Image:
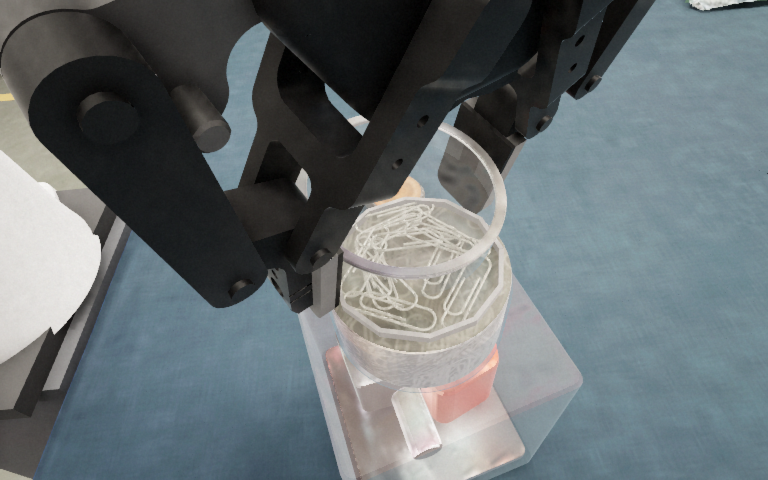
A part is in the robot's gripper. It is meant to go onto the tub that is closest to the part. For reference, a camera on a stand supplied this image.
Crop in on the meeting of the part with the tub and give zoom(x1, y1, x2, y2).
zoom(270, 80, 600, 410)
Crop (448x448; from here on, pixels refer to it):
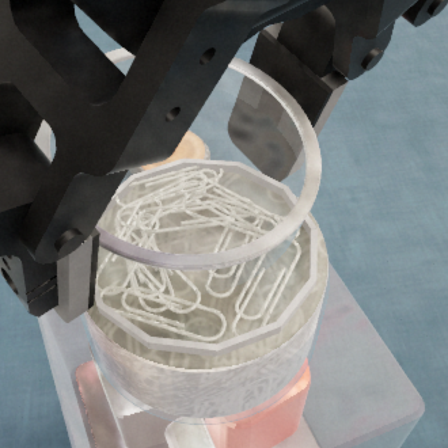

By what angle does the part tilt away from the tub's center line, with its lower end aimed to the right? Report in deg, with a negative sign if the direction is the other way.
-10

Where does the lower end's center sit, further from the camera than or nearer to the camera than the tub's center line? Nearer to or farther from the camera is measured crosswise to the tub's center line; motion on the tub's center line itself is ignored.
Further

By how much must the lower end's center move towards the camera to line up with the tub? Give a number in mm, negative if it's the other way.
12.1

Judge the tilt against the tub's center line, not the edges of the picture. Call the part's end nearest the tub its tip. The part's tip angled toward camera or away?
away

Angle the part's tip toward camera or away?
toward

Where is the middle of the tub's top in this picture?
[198, 242]

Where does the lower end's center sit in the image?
[173, 174]

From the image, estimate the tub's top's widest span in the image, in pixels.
237

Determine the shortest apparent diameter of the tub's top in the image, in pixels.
190

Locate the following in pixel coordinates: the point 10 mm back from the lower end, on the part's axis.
[179, 146]

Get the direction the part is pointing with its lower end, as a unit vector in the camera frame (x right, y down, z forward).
[-0.09, 0.54, 0.84]

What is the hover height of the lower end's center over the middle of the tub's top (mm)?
10.2

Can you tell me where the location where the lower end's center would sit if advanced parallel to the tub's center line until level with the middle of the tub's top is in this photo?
[176, 203]

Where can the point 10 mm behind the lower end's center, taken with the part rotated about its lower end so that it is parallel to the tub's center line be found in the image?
[171, 142]
